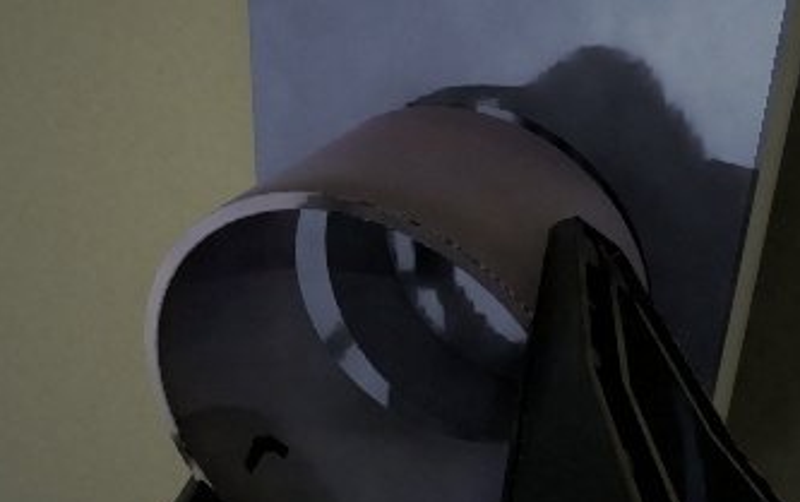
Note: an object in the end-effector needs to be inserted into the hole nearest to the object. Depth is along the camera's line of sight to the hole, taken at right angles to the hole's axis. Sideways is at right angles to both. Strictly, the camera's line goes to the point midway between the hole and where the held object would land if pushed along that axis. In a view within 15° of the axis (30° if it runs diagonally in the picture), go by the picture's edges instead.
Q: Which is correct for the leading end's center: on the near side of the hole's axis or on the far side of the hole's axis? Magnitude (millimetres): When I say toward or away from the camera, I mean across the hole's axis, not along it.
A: Near side, 4 mm

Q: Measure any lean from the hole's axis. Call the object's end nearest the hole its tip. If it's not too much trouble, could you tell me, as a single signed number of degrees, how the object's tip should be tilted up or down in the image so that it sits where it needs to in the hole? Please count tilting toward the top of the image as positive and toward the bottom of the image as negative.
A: -7°

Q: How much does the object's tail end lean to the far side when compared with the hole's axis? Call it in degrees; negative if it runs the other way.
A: -2

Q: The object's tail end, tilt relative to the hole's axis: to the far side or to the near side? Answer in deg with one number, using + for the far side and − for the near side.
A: -2
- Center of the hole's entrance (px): (469, 281)
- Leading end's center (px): (451, 293)
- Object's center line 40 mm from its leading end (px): (367, 399)
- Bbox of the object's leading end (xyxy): [287, 105, 649, 452]
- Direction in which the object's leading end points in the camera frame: [0.41, -0.39, 0.83]
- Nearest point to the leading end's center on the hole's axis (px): (440, 305)
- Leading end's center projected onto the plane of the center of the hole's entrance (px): (480, 269)
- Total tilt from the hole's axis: 8°
